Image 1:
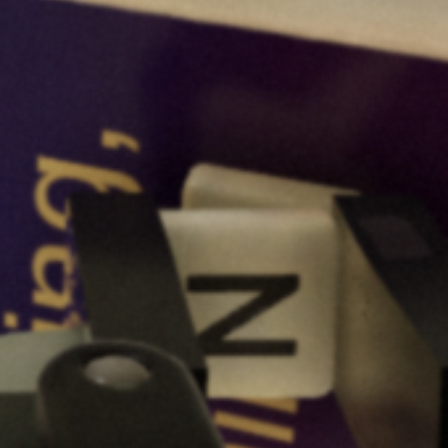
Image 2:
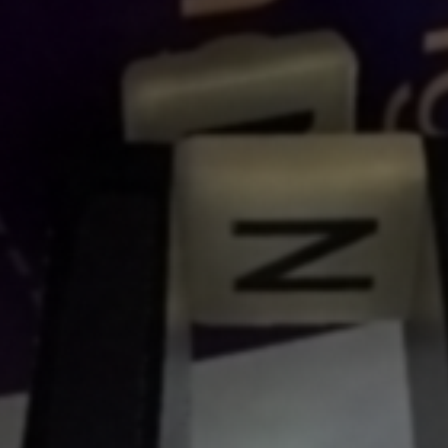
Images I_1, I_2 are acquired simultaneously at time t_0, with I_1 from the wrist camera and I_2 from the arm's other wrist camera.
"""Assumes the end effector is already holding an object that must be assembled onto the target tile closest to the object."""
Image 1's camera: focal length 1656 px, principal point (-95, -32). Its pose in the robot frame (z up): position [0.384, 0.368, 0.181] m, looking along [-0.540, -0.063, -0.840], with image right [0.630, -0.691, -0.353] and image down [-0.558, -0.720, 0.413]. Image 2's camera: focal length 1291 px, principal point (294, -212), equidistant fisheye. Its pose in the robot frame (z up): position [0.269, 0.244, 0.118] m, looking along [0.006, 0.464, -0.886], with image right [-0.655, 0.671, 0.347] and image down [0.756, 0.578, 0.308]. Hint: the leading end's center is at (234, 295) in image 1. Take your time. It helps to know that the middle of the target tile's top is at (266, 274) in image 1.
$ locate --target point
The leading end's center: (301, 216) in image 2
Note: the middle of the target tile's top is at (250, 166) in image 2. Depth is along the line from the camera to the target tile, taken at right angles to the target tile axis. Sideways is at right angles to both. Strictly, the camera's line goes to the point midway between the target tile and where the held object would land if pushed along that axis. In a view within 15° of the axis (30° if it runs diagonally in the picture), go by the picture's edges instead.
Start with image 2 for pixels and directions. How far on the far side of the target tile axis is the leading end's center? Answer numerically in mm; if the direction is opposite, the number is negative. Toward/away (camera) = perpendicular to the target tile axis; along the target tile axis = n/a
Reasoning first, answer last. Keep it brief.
Image 2: leading end at (301, 216), target tile at (250, 166)
Image 1: leading end at (234, 295), target tile at (266, 274)
Let g be the gap along the axis, d the offset away from image 2's camera, and s the offset to the right in image 2
s ≈ 1.5 mm
In image 2 it looks 5.5 mm out along the axis: 0.64 g + 0.77 d - 0.01 s = 5.5
In image 1 it looks 3.0 mm out along the axis: 0.59 g - 0.67 d + 0.45 s = 3.0
Solving: g = 6.2 mm, d = 2.0 mm
Final answer: 2.0
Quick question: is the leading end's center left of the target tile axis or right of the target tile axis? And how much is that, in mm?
Right, 1.5 mm
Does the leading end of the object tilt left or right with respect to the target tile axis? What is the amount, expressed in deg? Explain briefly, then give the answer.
Leading end at (301, 216)
10 mm back along its center line: (305, 314)
If it were straight, that would be at (349, 292)
The difference has a component of 49.4 px left
At about 13.39 px/mm, that's 49.4 / 13.39 = 3.7 mm
Its back end leans asin(3.7 / 10) = 22° that way, so its leading end points right
Final answer: Right, 22 deg
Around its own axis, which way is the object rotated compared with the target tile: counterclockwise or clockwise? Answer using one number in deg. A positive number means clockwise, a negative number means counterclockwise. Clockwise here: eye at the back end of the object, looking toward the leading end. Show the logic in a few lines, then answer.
Across its leading end, its midline runs from (181, 216) to (421, 213)
Matched to the target tile, that would run from (181, 212) to (420, 217)
So it's rolled about 3° counterclockwise
Final answer: -3
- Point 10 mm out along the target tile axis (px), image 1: (249, 331)
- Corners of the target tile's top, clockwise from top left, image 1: (180, 180), (371, 216), (350, 368), (170, 329)
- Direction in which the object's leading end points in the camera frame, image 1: [0.03, -0.26, 0.97]
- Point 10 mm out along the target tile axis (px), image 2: (292, 237)
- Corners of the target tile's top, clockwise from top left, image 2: (131, 87), (363, 48), (353, 233), (141, 276)
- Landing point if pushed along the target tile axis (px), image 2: (275, 173)
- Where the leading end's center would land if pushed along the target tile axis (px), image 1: (245, 261)
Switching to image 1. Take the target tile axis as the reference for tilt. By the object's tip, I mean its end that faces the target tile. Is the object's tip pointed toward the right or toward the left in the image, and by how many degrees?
Toward the left, 17°
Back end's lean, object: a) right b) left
a
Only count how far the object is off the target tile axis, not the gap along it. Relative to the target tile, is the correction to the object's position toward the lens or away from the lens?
Away from the lens
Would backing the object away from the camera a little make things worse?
No
